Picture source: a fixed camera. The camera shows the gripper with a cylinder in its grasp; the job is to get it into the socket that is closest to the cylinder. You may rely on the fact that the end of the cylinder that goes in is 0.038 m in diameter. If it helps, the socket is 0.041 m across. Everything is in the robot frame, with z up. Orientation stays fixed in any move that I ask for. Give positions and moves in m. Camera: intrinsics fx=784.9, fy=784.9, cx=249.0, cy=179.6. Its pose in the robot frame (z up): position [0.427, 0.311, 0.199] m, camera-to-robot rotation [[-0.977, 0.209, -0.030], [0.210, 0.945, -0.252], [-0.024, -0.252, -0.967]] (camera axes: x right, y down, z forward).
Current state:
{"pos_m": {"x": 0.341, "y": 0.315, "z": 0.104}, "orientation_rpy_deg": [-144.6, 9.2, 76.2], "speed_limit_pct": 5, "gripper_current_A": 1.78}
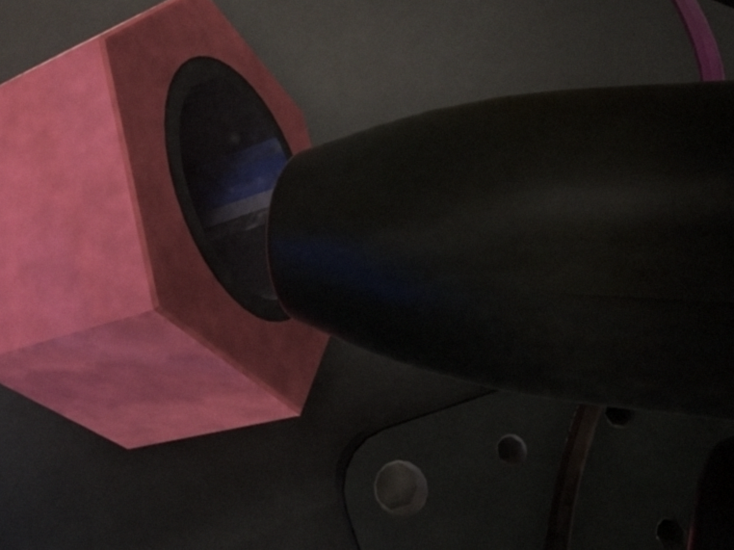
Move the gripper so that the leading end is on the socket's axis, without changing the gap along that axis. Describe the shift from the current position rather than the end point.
{"x": -0.007, "y": -0.014, "z": -0.013}
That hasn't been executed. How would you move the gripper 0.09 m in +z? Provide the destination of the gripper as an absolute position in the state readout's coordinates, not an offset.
{"x": 0.341, "y": 0.315, "z": 0.194}
